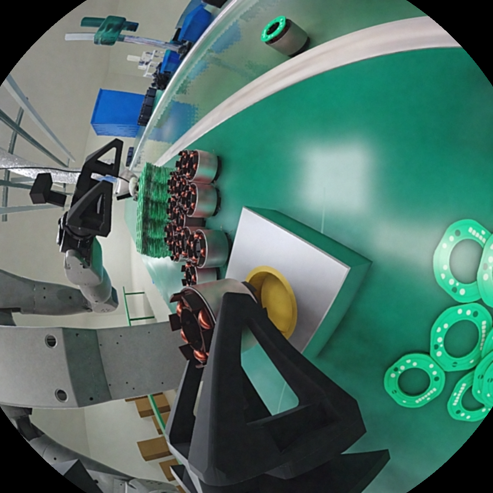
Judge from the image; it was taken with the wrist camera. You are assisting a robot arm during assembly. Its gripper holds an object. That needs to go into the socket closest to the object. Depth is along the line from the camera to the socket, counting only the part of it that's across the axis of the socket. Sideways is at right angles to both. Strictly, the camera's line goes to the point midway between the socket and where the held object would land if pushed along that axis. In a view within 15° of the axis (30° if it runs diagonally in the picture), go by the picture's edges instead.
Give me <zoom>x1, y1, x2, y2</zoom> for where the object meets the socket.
<zoom>210, 190, 380, 360</zoom>
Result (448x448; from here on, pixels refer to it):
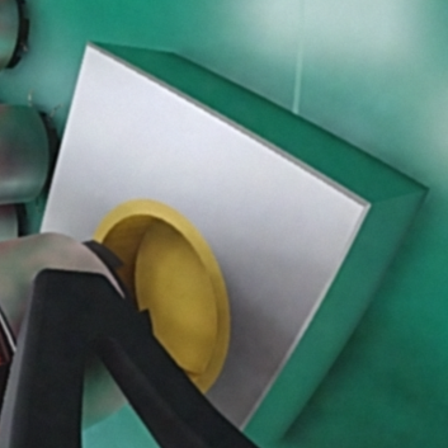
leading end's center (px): [88, 320]
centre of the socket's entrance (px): [147, 304]
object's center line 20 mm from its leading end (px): [19, 344]
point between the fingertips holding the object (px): [28, 322]
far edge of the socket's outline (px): [96, 317]
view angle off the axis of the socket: 50°
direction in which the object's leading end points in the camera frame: [0.73, -0.07, 0.68]
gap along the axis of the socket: 21.1 mm
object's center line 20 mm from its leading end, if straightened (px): [13, 336]
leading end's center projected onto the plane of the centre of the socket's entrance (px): [154, 303]
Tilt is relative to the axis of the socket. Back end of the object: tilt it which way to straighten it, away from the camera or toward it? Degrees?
Away from the camera, 5°
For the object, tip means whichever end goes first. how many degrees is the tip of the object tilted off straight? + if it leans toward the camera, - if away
-5°
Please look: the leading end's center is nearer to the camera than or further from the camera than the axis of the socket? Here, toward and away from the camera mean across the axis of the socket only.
nearer
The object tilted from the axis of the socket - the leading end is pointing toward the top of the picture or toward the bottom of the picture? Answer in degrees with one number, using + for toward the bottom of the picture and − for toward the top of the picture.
-5
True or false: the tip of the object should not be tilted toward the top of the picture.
True
